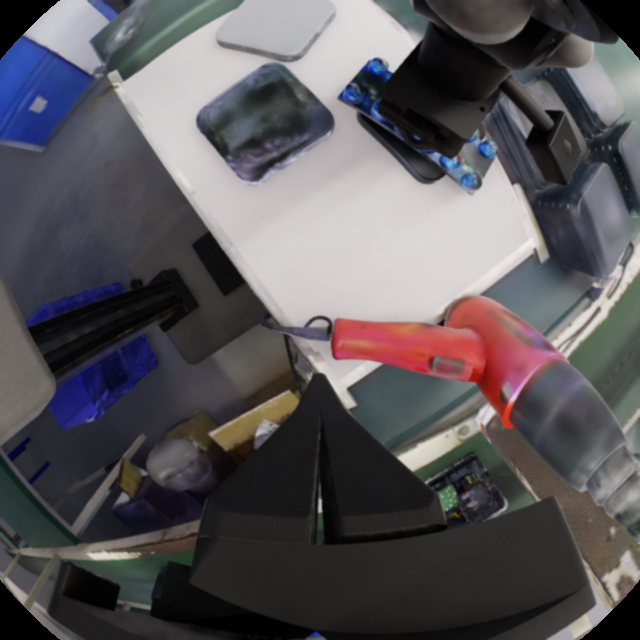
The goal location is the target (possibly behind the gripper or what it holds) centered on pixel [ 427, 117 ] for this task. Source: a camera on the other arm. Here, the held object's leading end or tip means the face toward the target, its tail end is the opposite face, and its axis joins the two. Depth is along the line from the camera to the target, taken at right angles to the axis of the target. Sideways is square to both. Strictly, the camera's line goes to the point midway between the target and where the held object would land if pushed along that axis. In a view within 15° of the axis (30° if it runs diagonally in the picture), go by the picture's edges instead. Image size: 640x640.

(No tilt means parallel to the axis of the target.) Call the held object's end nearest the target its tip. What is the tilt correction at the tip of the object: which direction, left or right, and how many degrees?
Right, 2°

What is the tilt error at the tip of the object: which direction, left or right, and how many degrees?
Left, 2°

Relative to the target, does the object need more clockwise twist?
Yes.

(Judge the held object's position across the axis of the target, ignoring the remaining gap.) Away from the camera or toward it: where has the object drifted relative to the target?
Toward it
